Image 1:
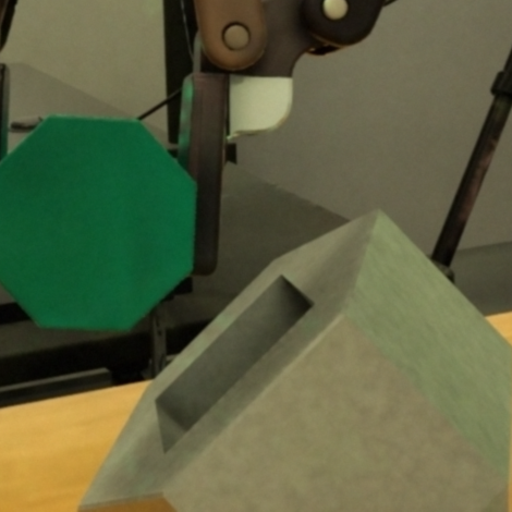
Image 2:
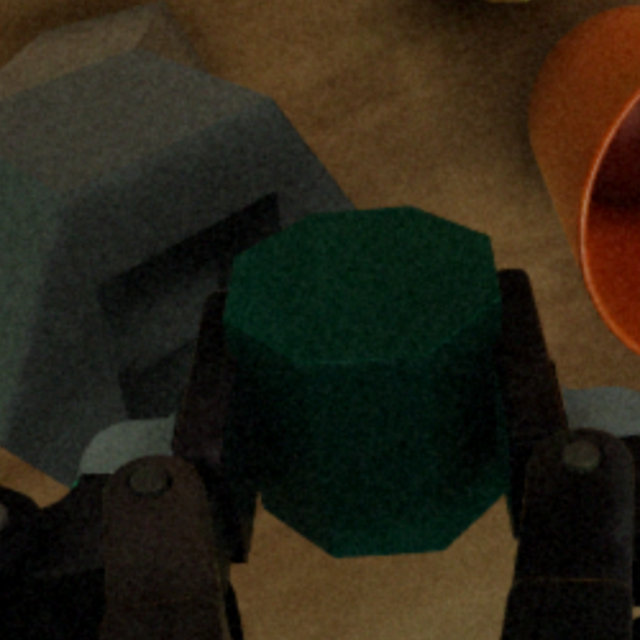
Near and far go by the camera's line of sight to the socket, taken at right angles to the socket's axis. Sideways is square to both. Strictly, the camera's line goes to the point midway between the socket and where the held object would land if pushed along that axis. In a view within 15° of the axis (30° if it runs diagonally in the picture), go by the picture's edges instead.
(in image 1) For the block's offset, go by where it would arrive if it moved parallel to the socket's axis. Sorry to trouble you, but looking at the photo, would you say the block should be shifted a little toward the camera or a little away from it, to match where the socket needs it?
away
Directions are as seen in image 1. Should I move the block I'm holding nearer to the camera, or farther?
I should move it farther.
